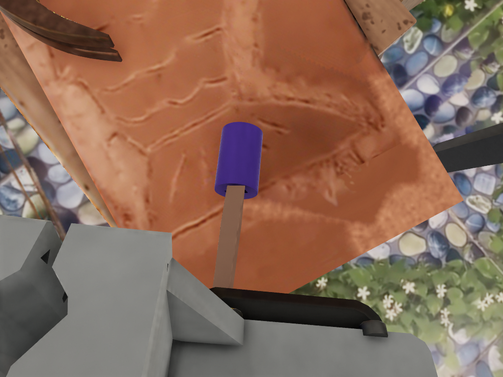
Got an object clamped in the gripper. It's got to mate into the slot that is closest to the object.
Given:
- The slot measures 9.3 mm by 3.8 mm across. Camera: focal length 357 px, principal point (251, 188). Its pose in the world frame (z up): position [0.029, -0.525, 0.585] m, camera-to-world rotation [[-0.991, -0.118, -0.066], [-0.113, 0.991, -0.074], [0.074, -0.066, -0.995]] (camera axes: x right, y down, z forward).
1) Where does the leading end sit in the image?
(236, 185)
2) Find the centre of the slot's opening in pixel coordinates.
(236, 191)
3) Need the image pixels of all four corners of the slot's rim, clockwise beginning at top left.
(223, 190), (244, 189), (248, 192), (227, 193)
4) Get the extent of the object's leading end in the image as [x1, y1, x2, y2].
[226, 185, 245, 186]
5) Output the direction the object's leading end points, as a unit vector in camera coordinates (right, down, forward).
[0.12, -0.97, 0.20]
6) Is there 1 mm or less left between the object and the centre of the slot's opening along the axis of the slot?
yes
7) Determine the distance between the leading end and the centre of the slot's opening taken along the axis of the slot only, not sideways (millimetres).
0.7 mm
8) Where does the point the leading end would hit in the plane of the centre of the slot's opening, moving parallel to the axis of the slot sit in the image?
(236, 184)
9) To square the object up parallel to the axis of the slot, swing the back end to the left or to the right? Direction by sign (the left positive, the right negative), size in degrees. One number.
-1
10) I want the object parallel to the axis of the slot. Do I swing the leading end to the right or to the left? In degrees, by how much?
left, 1 deg
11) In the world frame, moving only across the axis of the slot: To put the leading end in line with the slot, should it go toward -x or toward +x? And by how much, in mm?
-x, 0.5 mm
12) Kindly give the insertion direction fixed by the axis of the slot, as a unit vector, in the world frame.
[0.00, -0.95, -0.30]
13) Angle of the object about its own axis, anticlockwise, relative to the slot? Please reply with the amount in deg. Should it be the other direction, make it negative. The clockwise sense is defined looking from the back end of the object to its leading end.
6
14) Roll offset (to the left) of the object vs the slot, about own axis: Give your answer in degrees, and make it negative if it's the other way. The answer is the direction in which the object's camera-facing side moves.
6
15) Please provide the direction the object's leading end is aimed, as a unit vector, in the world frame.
[-0.01, -0.99, -0.13]
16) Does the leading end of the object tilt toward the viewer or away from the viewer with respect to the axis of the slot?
toward
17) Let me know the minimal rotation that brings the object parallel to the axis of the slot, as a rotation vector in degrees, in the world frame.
[10, 0, 1]
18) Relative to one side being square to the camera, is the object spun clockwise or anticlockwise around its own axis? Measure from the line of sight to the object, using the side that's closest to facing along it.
anticlockwise
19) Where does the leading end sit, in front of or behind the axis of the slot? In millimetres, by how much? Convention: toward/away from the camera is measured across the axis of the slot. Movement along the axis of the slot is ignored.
in front, 8.3 mm
